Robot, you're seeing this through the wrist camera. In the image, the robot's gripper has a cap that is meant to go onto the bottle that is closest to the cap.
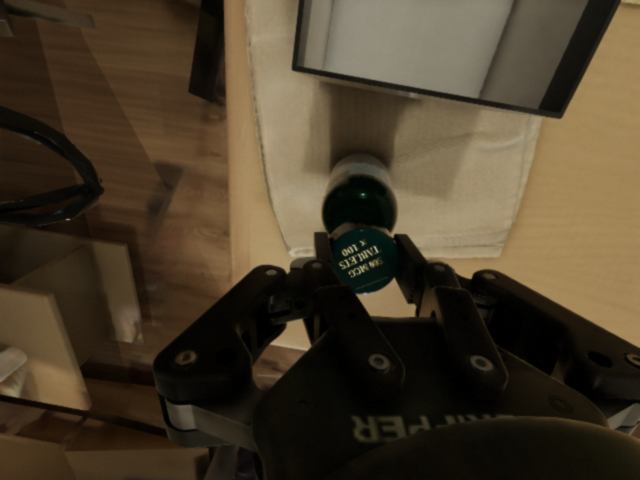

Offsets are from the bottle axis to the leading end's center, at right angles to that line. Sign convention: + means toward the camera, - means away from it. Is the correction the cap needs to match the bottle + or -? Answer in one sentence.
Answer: The correction is +.

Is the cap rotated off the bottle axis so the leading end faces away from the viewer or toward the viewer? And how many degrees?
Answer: Away, 2 degrees
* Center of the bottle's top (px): (358, 229)
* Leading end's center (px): (359, 252)
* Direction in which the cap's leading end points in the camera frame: [0.00, -0.40, 0.91]
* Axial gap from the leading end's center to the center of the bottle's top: 8 mm
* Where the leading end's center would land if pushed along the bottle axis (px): (359, 245)
